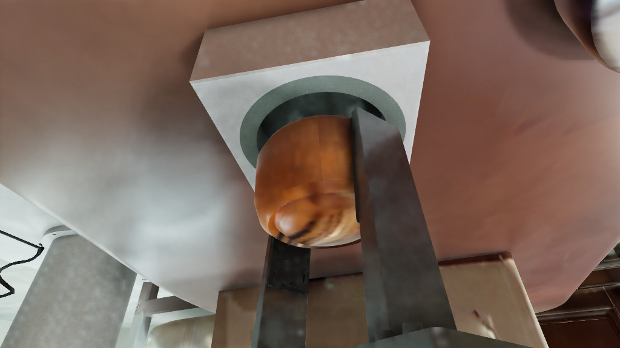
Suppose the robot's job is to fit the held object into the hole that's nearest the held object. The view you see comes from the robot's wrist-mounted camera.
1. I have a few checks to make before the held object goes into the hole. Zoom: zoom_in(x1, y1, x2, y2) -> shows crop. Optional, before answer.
zoom_in(200, 40, 430, 270)
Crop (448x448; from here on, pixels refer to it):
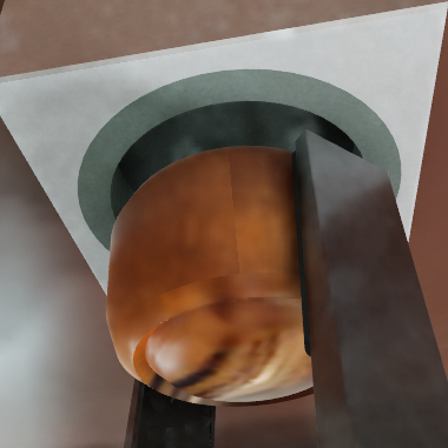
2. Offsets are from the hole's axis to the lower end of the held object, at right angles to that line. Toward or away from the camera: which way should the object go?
Toward the camera
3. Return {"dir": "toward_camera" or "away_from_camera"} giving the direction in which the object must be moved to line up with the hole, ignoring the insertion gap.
{"dir": "toward_camera"}
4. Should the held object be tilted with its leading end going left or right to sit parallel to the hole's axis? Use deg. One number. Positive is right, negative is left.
0.8
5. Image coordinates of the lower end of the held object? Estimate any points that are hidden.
[238, 231]
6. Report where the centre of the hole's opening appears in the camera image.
[239, 203]
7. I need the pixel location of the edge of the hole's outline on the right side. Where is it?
[367, 192]
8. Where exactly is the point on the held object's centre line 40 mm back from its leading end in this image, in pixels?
[251, 365]
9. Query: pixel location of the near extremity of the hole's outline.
[231, 101]
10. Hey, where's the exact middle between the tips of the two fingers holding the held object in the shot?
[248, 255]
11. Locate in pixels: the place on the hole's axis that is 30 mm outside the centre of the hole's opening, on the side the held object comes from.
[246, 297]
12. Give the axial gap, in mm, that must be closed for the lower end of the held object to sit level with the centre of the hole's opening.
6 mm
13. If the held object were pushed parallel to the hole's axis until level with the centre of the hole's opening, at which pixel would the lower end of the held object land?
[237, 216]
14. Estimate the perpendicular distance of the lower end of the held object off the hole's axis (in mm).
5 mm
